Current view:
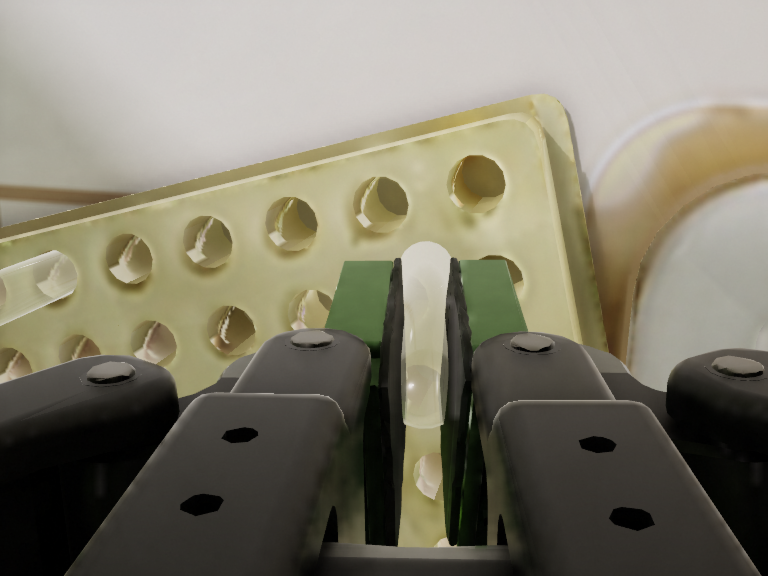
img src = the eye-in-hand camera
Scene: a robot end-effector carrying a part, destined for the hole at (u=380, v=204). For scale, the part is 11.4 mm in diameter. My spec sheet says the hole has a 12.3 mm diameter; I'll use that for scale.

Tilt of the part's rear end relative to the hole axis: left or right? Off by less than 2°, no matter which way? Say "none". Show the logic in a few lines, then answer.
Leading end at (426, 266)
50 mm back along its center line: (424, 346)
If it were straight, that would be at (364, 341)
The difference has a component of 59.2 px right
At about 6.26 px/mm, that's 59.2 / 6.26 = 9.5 mm
Its rear end leans asin(9.5 / 50) = 11° that way, so its leading end points left
=> right
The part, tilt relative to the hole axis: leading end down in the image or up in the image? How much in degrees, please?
0°
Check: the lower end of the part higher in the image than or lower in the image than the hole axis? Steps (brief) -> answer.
Leading end at (426, 266), hole at (380, 204)
Gap along the axis ≈ 3.6 mm
Pushed straight in, it lands at (429, 262)
Its miss has a component of 55.7 px down in the image
Scale that way ≈ 4.56 px/mm
Offset = 55.7 / 4.56 = 12.2 mm
=> lower
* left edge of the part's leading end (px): (399, 266)
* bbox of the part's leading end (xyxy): [399, 240, 452, 292]
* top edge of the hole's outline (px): (380, 175)
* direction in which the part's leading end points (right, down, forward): [0.05, -0.27, 0.96]
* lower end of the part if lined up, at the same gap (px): (376, 207)
